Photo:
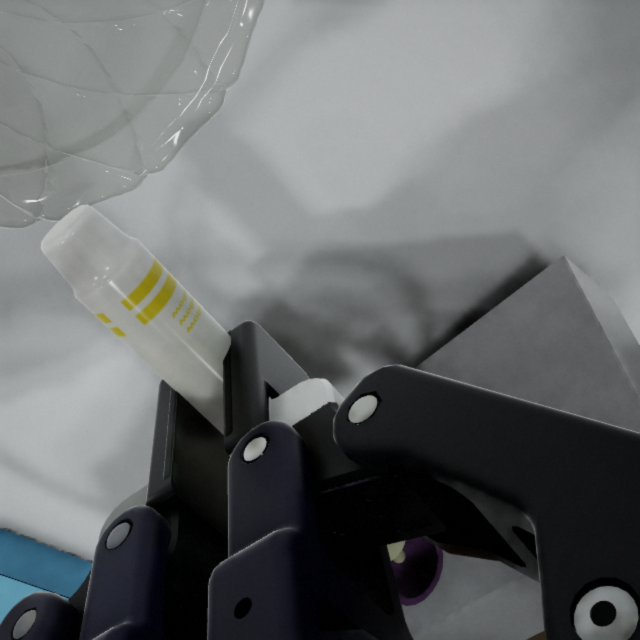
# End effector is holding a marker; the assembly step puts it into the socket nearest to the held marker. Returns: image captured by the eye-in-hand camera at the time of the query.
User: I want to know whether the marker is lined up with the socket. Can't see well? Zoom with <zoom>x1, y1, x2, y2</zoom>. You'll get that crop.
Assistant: <zoom>350, 500, 480, 630</zoom>
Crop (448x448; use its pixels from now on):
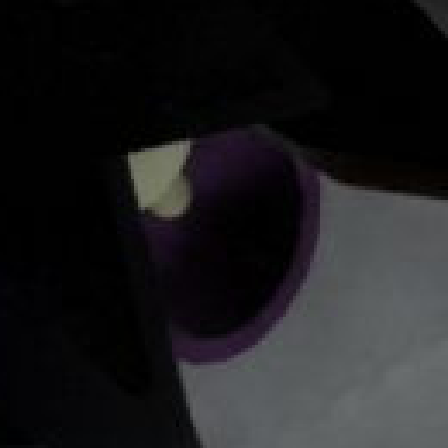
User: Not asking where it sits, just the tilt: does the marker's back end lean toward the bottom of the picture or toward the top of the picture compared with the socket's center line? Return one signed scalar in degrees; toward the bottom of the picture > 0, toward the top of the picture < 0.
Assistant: -14
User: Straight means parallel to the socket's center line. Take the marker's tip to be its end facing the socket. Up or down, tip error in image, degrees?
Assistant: Down 14°
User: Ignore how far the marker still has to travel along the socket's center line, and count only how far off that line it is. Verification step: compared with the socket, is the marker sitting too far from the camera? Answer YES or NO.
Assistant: YES
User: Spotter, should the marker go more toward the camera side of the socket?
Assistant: Yes
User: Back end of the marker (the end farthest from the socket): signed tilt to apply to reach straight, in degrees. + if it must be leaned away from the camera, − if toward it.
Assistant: 5°
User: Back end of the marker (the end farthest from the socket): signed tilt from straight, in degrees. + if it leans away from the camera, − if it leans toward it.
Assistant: -5°
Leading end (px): (180, 205)
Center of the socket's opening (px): (219, 229)
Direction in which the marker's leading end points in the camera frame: [0.57, 0.66, 0.48]
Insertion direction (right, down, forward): [0.73, 0.47, 0.49]
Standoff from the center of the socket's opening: 1.3 mm
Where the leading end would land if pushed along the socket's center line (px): (192, 211)
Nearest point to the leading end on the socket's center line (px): (206, 223)
